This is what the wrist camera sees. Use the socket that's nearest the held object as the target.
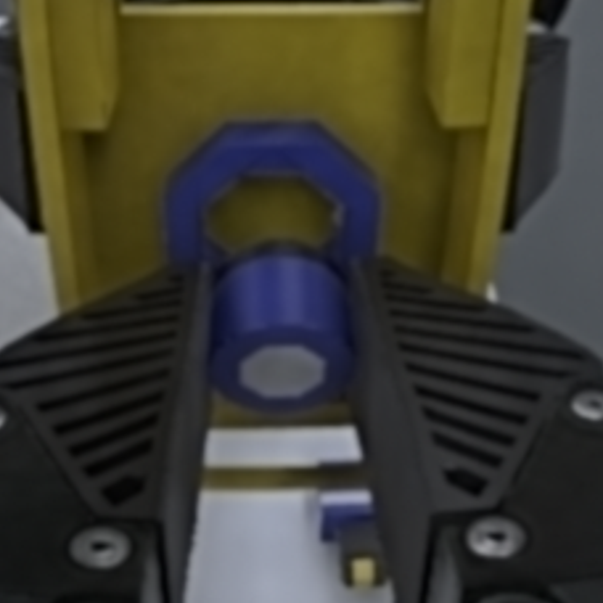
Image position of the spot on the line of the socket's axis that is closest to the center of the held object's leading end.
(273, 262)
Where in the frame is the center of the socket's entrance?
(271, 236)
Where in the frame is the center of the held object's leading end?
(278, 280)
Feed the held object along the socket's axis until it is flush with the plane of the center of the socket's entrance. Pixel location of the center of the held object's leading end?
(276, 253)
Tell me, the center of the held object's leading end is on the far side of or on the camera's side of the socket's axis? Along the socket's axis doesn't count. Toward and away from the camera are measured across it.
Far side
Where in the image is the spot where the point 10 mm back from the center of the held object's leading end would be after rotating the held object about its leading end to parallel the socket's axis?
(280, 319)
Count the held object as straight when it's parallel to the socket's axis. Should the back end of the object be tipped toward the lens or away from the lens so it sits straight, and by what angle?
Toward the lens, 7°
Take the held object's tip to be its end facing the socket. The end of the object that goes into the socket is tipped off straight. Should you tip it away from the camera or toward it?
away
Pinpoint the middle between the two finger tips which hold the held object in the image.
(280, 336)
